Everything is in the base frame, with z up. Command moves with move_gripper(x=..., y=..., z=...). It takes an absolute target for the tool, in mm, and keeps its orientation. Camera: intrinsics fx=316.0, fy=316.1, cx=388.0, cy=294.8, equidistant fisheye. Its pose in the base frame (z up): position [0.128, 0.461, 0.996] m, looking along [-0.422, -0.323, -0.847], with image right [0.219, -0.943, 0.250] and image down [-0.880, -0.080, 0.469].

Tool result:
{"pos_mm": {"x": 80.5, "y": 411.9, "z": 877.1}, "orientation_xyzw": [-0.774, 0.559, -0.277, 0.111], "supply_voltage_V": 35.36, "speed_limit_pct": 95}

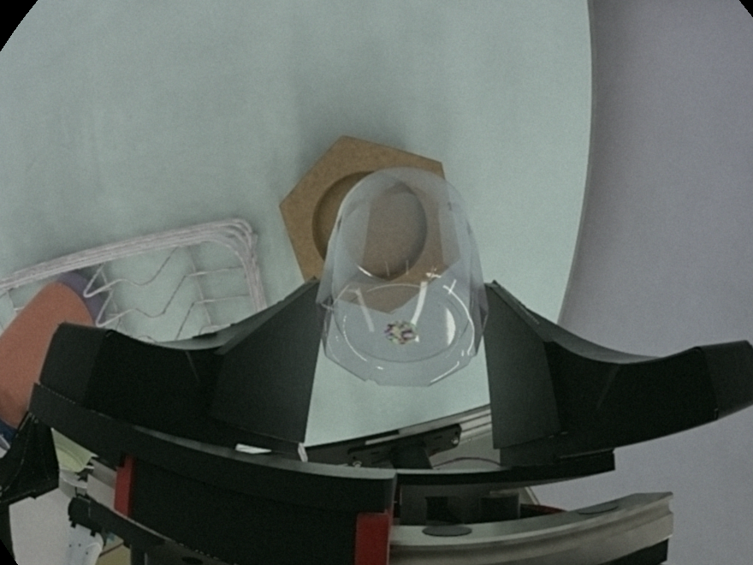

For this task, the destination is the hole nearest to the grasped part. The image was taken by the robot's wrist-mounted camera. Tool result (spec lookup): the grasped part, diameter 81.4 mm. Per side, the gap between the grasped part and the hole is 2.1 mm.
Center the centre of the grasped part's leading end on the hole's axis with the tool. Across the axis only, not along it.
move_gripper(x=66.9, y=435.1, z=868.7)
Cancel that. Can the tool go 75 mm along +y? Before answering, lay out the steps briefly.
Now at {"x": 80.5, "y": 411.9, "z": 877.1}
Move by {"x": 0.0, "y": 75.0, "z": 0.0}
x: 80.5 + 0.0 = 80.5
y: 411.9 + 75.0 = 486.9
z: 877.1 + 0.0 = 877.1
Final answer: move_gripper(x=80.5, y=486.9, z=877.1)
